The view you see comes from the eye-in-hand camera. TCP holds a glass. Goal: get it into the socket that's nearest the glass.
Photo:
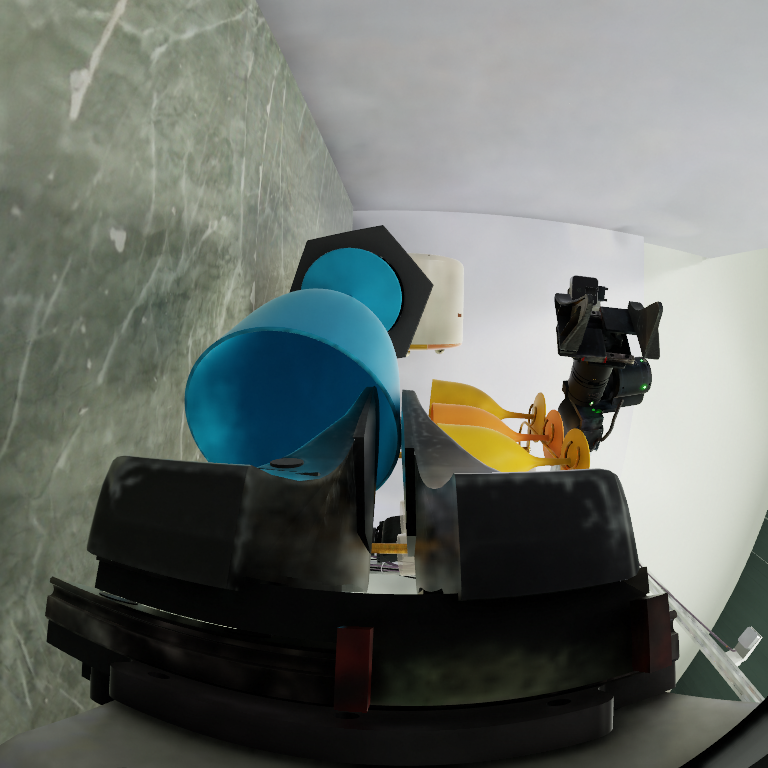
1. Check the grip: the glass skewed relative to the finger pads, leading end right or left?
right
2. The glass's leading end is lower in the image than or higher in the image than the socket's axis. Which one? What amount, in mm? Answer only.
higher, 0.7 mm
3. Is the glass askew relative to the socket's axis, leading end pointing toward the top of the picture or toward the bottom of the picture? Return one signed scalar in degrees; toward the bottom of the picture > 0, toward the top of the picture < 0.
-16
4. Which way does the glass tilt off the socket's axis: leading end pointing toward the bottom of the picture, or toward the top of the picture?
up
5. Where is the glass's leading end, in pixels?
(350, 297)
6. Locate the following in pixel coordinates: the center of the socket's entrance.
(356, 297)
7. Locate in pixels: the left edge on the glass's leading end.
(301, 298)
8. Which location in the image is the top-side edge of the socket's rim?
(355, 250)
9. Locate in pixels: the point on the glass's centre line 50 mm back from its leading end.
(338, 320)
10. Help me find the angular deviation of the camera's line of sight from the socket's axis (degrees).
8 degrees
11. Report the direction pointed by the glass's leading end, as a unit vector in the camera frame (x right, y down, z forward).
[0.07, -0.50, 0.86]
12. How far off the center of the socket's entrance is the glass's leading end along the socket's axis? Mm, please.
Unclear from nearly end-on: roughly 7 to 38 mm. A side view would help.
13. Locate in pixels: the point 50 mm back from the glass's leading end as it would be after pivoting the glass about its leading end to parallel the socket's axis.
(338, 299)
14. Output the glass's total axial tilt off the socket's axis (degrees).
16 degrees
